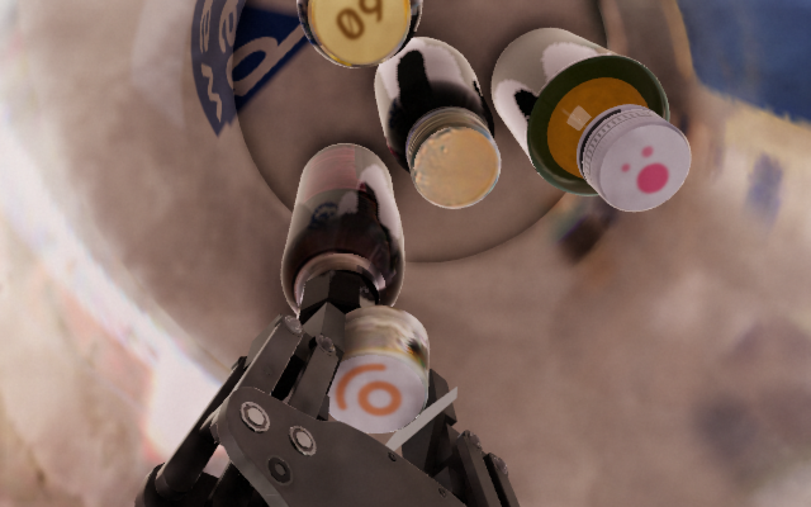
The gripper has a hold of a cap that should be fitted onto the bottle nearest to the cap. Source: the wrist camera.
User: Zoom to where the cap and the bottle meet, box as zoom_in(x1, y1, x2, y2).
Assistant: zoom_in(190, 130, 510, 450)
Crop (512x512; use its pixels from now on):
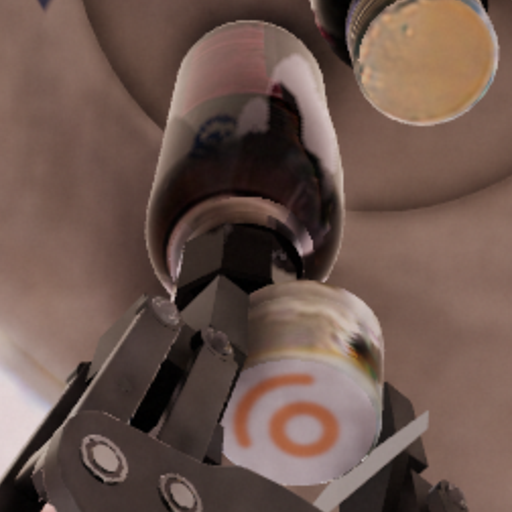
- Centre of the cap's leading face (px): (300, 349)
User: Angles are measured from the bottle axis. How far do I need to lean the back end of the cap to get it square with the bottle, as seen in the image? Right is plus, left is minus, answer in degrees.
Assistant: 4°
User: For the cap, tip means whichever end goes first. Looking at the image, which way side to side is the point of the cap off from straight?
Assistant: Right
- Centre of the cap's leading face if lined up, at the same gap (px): (228, 361)
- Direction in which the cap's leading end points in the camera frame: [0.00, -0.46, 0.89]
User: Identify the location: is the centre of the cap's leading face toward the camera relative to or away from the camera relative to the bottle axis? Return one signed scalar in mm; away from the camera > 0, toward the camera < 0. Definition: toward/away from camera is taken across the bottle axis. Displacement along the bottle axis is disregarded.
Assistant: -3
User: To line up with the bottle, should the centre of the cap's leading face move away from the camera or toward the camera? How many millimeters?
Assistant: Away, 3 mm
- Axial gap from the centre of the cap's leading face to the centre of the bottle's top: 13 mm
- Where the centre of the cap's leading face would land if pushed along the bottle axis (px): (299, 311)
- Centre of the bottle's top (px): (231, 322)
